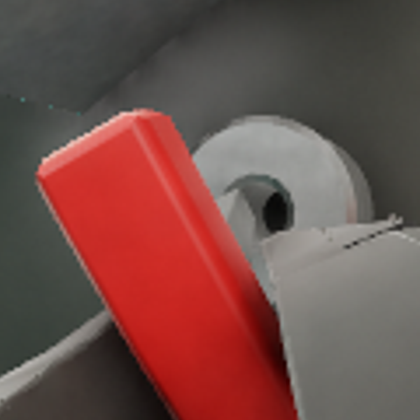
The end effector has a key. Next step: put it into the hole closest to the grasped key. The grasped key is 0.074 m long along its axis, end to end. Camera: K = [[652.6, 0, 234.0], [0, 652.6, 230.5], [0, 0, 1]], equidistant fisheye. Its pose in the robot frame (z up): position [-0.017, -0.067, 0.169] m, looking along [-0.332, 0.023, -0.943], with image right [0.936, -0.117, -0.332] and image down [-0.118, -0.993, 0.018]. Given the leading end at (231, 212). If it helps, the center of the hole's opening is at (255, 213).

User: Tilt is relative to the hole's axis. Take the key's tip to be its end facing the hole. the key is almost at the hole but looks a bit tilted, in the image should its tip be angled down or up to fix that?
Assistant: its tip should be angled down.

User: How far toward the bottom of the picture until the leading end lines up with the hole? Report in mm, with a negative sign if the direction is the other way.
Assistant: 0.1

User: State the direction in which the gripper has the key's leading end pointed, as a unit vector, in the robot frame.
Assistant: [-0.25, 0.21, -0.94]

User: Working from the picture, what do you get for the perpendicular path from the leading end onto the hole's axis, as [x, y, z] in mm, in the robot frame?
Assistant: [3.5, -0.6, 0.0]
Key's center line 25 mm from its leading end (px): (222, 237)

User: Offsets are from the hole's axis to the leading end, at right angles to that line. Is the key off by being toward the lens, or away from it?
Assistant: Away from the lens, 3.5 mm.
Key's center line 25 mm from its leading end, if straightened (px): (183, 211)
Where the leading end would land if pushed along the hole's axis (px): (240, 212)
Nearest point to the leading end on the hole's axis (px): (246, 213)
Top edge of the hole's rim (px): (256, 175)

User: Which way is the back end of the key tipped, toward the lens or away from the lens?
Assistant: Toward the lens

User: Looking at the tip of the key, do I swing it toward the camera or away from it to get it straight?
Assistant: Toward
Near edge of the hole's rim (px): (292, 214)
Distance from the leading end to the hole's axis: 3.5 mm
